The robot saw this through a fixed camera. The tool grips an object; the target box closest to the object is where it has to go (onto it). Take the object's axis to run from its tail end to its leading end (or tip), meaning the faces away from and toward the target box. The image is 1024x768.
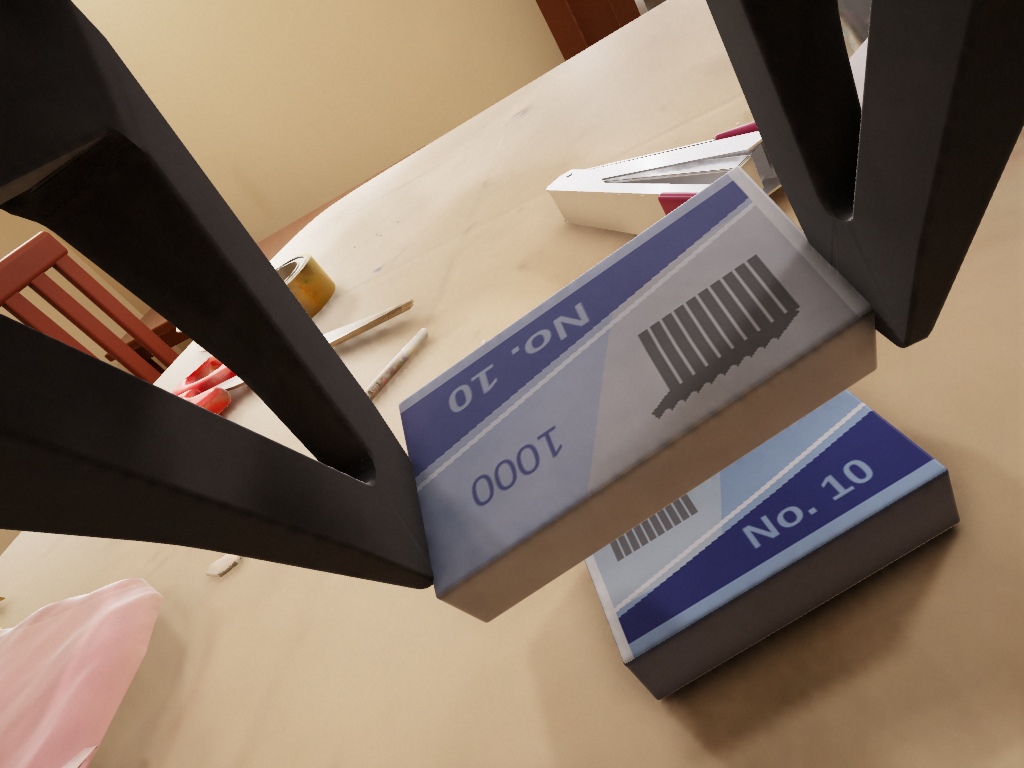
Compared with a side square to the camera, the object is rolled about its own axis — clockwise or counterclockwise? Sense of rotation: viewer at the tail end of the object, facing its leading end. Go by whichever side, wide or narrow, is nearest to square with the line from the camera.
Counterclockwise
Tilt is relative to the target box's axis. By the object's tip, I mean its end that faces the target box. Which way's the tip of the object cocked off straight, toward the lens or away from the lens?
Away
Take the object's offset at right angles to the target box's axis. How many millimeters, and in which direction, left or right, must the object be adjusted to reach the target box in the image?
5.9 mm, right
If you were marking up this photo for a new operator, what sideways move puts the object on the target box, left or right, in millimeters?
Right, 5.9 mm
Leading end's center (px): (630, 409)
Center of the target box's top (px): (724, 492)
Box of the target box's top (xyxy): [557, 354, 959, 666]
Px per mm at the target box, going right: 6.2
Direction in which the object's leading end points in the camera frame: [0.45, 0.52, 0.73]
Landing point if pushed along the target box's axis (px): (692, 507)
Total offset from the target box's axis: 5.9 mm
